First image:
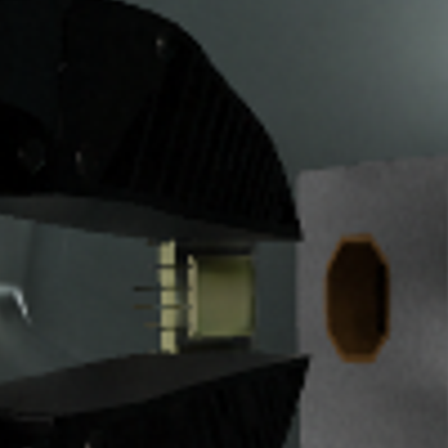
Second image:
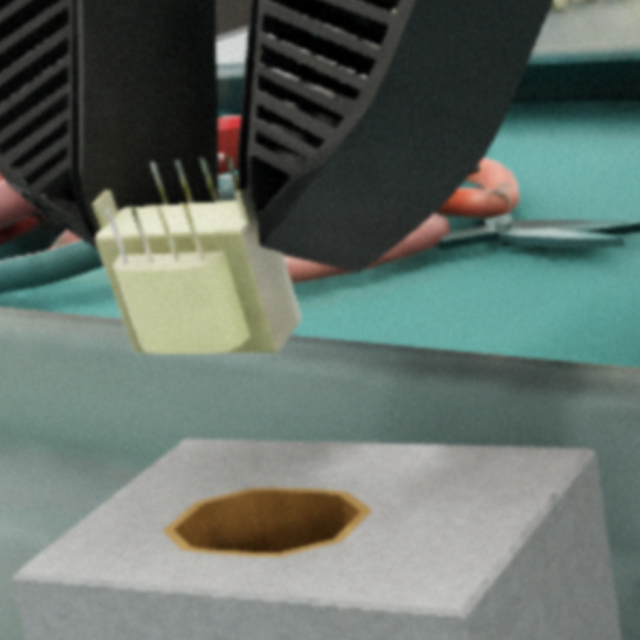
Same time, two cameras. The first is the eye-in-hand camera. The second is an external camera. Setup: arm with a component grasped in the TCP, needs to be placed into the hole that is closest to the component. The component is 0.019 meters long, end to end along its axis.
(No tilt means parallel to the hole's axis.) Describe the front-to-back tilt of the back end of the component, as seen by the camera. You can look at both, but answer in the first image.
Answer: Leaning away from the camera
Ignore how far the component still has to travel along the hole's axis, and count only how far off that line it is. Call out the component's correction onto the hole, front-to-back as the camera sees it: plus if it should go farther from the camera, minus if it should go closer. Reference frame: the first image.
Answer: -1.6 mm
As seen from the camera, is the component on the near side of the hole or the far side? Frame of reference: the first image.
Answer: far
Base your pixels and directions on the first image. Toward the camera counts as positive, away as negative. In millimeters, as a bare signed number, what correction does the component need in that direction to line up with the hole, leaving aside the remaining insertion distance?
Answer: 1.6
